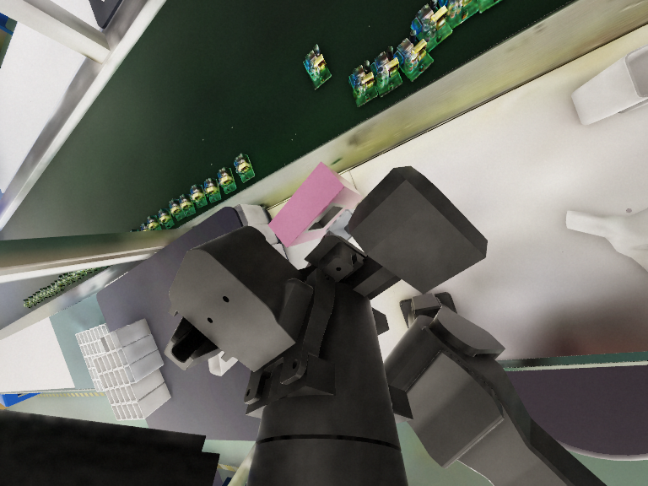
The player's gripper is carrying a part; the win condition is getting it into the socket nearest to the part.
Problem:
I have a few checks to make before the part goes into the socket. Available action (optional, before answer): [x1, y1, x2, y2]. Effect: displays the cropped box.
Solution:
[270, 170, 370, 270]
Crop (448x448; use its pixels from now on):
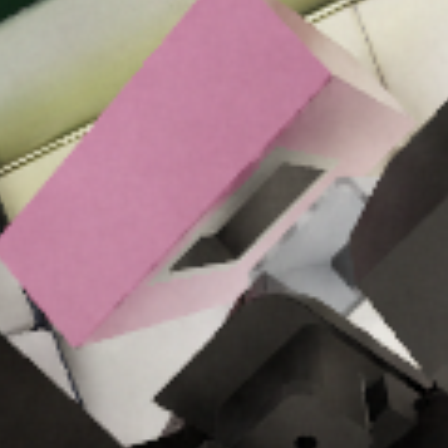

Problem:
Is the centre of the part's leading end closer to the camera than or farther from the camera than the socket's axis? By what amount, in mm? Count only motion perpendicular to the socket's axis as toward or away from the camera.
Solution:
Can't tell exactly from this view: probably between 15.0 mm closer and 4.0 mm farther. A closer look or another angle would help.

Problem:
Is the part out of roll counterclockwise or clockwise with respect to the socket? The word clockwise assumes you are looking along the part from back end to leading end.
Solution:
counterclockwise

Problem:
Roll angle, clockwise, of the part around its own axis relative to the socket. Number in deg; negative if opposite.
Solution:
-7

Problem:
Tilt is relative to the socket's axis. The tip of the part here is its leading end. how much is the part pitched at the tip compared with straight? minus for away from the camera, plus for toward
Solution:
-5°

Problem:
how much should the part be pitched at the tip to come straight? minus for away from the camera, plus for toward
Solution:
+5°

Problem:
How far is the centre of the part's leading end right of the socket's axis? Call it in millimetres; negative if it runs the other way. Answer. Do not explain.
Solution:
14.1

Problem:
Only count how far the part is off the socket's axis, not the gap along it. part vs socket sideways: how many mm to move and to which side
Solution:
14.1 mm, left

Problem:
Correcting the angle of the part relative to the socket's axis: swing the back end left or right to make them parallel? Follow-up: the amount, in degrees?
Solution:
right, 2°

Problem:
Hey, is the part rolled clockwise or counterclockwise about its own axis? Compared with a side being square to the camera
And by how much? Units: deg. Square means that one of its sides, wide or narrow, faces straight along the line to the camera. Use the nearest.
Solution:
counterclockwise, 19°
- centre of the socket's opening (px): [252, 217]
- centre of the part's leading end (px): [331, 221]
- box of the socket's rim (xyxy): [165, 160, 327, 273]
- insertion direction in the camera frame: [-0.65, -0.75, 0.14]
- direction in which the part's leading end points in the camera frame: [-0.61, -0.76, 0.21]
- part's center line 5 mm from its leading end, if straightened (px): [344, 236]
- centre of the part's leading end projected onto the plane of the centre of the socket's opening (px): [292, 179]
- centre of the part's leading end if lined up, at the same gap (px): [290, 259]
